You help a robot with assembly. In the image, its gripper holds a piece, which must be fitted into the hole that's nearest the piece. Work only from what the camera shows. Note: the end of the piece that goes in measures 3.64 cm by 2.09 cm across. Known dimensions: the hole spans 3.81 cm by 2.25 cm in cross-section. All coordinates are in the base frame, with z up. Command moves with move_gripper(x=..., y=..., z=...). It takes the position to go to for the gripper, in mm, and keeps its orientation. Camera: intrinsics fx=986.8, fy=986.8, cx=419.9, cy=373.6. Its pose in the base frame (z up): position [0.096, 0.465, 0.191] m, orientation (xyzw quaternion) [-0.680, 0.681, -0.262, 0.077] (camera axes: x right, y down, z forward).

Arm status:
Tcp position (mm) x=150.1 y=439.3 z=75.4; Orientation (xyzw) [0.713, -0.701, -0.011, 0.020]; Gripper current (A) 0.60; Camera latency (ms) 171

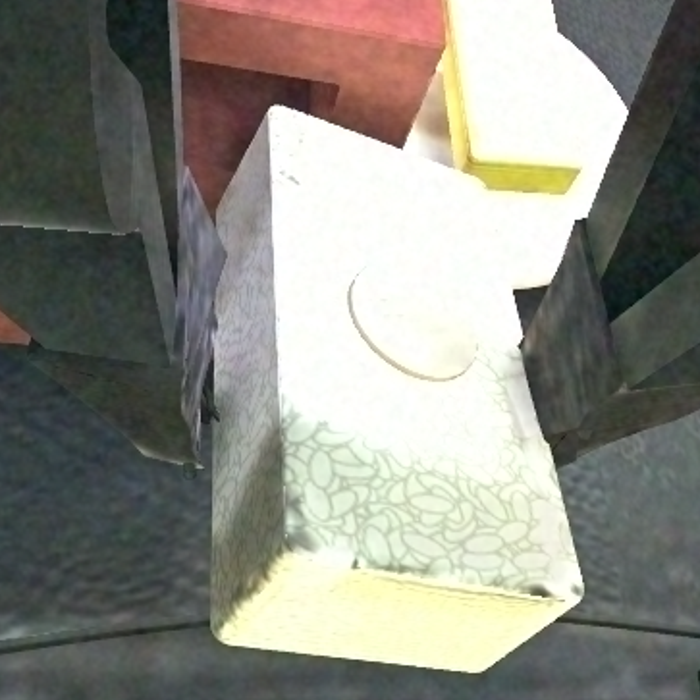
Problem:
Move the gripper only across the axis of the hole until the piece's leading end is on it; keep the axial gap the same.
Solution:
move_gripper(x=150.1, y=462.8, z=78.4)
